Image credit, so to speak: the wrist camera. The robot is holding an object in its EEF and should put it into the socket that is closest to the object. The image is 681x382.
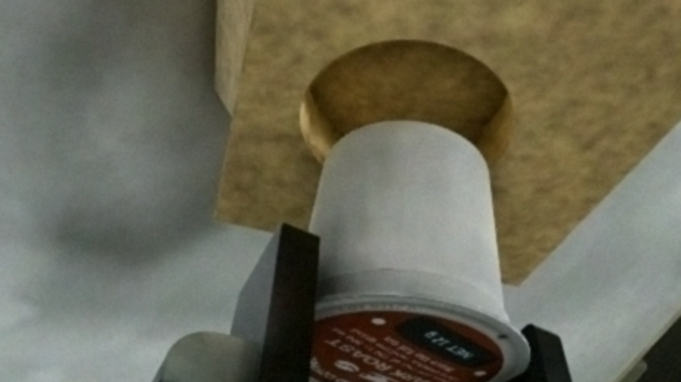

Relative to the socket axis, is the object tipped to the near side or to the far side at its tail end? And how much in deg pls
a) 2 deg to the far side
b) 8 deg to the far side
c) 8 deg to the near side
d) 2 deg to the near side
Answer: a

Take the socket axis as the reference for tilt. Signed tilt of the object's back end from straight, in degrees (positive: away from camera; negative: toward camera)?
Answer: +2°

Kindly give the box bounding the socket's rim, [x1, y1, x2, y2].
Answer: [300, 40, 515, 196]

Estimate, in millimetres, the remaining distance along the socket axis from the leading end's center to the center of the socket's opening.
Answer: 2 mm

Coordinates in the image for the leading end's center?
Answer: (406, 175)

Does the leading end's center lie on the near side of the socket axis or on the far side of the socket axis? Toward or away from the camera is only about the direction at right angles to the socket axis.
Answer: Far side

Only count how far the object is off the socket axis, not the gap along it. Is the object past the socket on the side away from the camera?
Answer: Yes

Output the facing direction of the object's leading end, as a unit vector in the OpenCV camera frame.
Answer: [0.05, -0.85, 0.52]

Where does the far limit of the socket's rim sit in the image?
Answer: (405, 196)

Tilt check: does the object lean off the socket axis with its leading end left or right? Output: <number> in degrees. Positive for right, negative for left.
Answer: 1

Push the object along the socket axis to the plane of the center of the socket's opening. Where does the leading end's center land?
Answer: (406, 170)

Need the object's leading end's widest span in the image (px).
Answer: 166 px

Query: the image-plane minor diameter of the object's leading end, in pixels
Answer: 105 px

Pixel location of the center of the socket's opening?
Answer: (407, 128)

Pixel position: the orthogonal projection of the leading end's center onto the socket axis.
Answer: (406, 134)

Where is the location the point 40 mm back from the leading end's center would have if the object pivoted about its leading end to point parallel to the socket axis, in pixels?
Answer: (401, 333)
